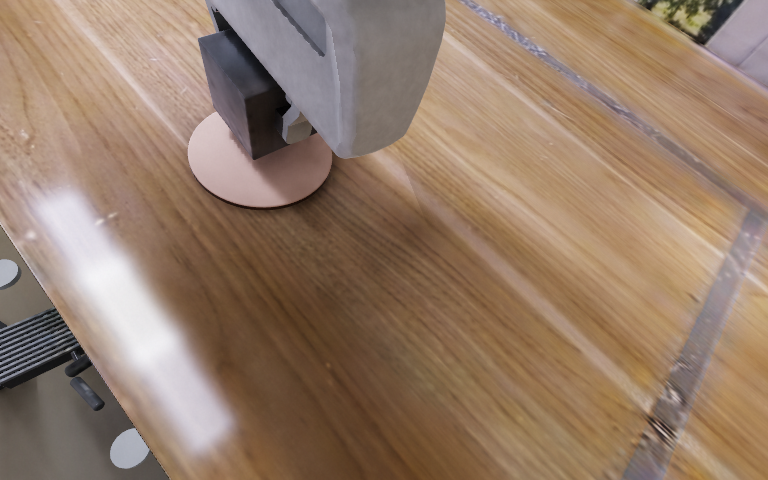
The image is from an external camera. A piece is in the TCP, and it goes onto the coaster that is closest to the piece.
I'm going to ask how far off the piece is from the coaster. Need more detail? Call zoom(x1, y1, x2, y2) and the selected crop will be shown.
zoom(110, 0, 380, 270)
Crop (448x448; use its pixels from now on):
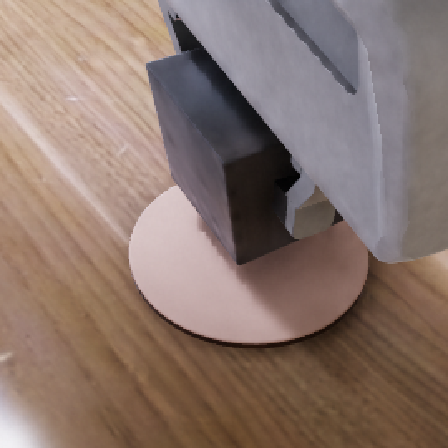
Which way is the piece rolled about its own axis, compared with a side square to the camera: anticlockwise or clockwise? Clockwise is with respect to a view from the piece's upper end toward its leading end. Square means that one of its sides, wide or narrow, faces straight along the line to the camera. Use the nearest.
Anticlockwise
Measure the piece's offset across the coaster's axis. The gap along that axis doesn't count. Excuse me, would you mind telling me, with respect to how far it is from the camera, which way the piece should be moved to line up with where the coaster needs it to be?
Nearer the camera
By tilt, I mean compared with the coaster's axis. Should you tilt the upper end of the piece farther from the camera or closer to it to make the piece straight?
farther
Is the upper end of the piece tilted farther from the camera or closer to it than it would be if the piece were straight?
closer
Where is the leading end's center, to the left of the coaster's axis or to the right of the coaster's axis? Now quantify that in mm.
5 mm right
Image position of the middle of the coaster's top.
[254, 248]
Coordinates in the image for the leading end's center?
[264, 197]
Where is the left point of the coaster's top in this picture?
[127, 246]
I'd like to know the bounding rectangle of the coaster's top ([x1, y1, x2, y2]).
[128, 168, 369, 343]
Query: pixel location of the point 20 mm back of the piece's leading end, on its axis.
[262, 161]
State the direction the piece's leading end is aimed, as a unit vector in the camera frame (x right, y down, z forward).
[-0.20, 0.45, 0.87]
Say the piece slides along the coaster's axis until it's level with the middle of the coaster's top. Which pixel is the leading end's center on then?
[265, 225]
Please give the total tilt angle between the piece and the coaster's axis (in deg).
4
